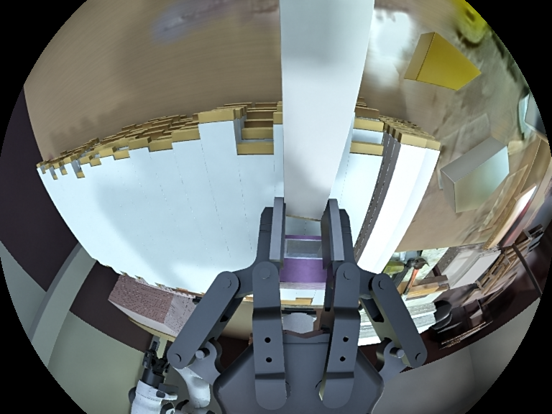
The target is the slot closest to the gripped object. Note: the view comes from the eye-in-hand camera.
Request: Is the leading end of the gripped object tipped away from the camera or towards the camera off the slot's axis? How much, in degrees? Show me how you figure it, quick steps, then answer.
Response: Leading end at [302, 215]
50 mm back along its center line: [311, 159]
If it were straight, that would be at [310, 159]
The difference has a component of 0.3 px away from the camera
At about 1.63 px/mm, that's 0.3 / 1.63 = 0.2 mm
Its tail end leans asin(0.2 / 50) = 0° that way
Answer: 0 degrees
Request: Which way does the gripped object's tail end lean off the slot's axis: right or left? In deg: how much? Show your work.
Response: Leading end at [302, 215]
50 mm back along its center line: [311, 159]
If it were straight, that would be at [310, 159]
The difference has a component of 0.8 px right
At about 2.35 px/mm, that's 0.8 / 2.35 = 0.3 mm
Its tail end leans asin(0.3 / 50) = 0° that way
Answer: 0 degrees
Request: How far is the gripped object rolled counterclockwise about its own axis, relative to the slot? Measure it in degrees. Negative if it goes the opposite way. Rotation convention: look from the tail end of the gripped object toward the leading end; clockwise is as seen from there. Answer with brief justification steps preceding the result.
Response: Across its leading end, its midline runs from [285, 213] to [320, 218]
Matched to the slot, that would run from [285, 215] to [320, 216]
So it's rolled about 8° clockwise
Answer: -8
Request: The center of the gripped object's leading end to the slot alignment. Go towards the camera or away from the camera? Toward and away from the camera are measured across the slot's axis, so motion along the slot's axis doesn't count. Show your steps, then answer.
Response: Leading end at [302, 215], slot at [305, 248]
Gap along the axis ≈ 21.9 mm
Pushed straight in, it lands at [300, 230]
Its miss has a component of 17.5 px away from the camera
Scale that way ≈ 1.28 px/mm
Offset = 17.5 / 1.28 = 13.7 mm
Answer: Towards
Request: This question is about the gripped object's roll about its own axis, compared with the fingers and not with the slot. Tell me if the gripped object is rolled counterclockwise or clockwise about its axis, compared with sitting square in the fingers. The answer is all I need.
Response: Clockwise
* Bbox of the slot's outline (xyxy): [286, 239, 324, 258]
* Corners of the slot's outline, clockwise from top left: [287, 239], [323, 241], [324, 258], [286, 256]
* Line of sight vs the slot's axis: 19 degrees
